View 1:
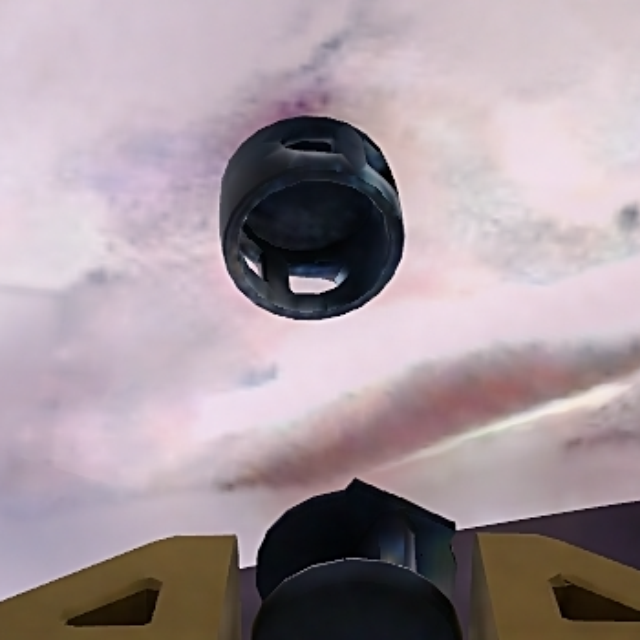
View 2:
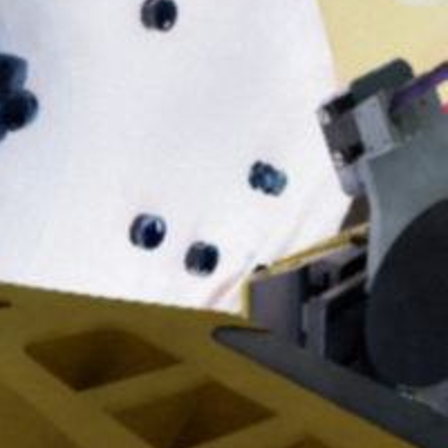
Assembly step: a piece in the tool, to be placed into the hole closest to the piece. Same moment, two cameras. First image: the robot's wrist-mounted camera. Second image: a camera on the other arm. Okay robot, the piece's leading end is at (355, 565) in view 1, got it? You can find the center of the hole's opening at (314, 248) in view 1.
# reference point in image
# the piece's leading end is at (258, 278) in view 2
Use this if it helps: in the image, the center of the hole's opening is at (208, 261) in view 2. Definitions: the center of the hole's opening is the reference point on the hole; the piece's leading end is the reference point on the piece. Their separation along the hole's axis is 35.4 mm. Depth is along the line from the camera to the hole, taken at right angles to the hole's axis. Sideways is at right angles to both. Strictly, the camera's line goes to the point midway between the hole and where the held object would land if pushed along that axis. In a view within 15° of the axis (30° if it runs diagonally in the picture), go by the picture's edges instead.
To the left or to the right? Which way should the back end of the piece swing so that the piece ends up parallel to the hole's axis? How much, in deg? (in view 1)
right, 5°

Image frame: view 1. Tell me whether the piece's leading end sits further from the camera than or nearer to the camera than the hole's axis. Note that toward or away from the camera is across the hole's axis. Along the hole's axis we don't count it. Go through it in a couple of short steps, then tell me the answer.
View 1: leading end at (355, 565), hole at (314, 248)
View 2: leading end at (258, 278), hole at (208, 261)
Let g be the gap along the axis, d the offset away from view 1's camera, and s the offset to the right in view 1
s ≈ -0.1 mm
In view 1 it looks 21.0 mm out along the axis: 0.55 g + 0.83 d = 21.0
In view 2 it looks 1.4 mm across the axis (down is positive): 0.8 d - 0.6 s = 1.4
Solving: g = 35.7 mm, d = 1.7 mm
Final answer: further
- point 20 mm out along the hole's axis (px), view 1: (334, 394)
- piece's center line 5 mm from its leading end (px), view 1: (356, 624)
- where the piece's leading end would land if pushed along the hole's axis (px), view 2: (208, 264)
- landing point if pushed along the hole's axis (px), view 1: (315, 264)

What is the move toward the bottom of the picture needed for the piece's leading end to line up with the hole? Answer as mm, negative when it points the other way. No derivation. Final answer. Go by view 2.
-1.4

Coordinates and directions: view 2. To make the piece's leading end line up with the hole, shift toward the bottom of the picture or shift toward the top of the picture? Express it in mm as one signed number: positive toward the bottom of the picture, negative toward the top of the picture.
-1.4
